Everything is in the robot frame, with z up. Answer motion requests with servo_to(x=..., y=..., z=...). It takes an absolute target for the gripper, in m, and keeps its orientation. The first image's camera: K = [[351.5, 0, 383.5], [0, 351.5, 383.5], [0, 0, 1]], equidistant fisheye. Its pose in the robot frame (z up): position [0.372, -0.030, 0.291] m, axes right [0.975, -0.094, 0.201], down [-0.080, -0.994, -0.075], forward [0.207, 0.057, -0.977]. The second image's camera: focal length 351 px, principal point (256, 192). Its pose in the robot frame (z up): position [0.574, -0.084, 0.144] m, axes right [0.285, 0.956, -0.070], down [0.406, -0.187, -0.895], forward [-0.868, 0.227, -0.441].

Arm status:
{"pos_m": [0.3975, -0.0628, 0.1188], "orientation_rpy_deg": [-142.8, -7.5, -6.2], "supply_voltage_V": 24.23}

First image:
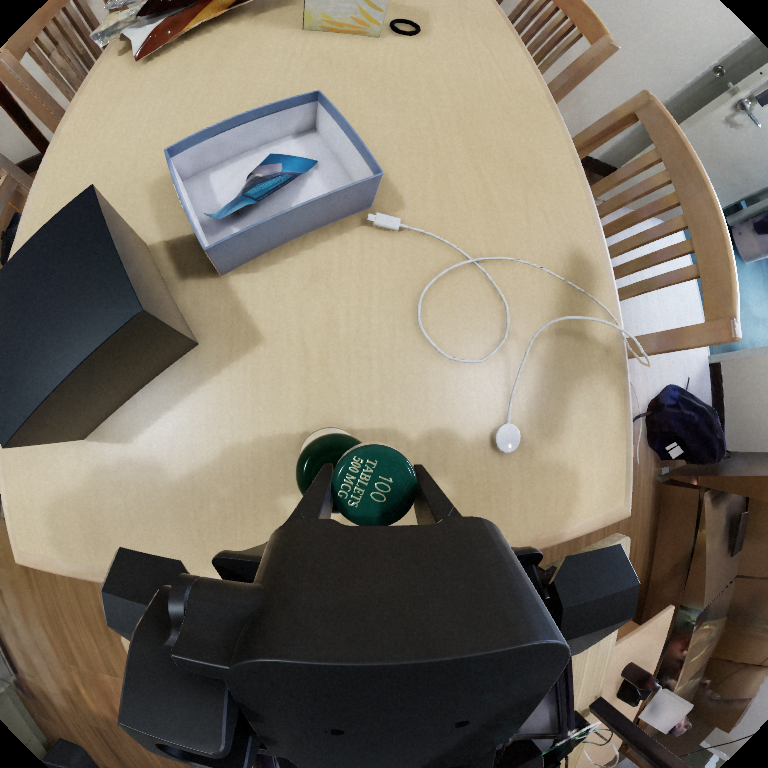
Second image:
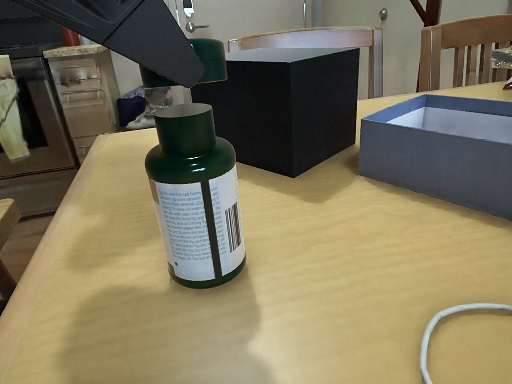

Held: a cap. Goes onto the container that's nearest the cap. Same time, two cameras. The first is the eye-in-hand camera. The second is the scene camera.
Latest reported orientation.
[-142.8, -7.5, -6.2]
